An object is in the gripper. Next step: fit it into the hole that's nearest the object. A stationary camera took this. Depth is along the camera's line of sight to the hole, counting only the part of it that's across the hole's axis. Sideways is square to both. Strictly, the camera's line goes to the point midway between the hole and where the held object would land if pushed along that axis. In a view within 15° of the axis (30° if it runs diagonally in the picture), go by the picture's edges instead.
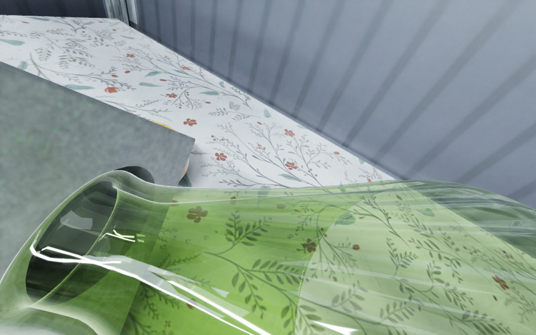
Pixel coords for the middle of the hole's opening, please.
(109, 228)
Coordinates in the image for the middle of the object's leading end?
(75, 237)
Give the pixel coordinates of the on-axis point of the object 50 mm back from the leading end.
(291, 306)
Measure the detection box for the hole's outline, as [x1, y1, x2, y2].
[26, 166, 154, 305]
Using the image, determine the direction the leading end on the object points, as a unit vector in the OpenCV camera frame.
[-0.88, -0.42, -0.23]
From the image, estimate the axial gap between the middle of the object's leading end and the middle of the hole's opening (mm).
8 mm
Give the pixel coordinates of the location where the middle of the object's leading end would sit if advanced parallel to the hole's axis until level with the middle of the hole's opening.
(38, 222)
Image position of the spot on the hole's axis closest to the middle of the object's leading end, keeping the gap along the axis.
(133, 237)
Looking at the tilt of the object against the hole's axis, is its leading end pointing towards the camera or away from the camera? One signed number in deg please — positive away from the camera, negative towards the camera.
-14
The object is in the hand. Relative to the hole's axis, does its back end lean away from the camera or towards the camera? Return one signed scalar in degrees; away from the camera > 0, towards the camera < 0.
14
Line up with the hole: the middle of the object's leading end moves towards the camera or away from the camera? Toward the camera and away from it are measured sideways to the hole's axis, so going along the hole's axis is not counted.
Away
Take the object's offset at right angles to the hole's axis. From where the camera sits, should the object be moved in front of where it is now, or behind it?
behind
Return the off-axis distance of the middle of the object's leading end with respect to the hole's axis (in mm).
23 mm
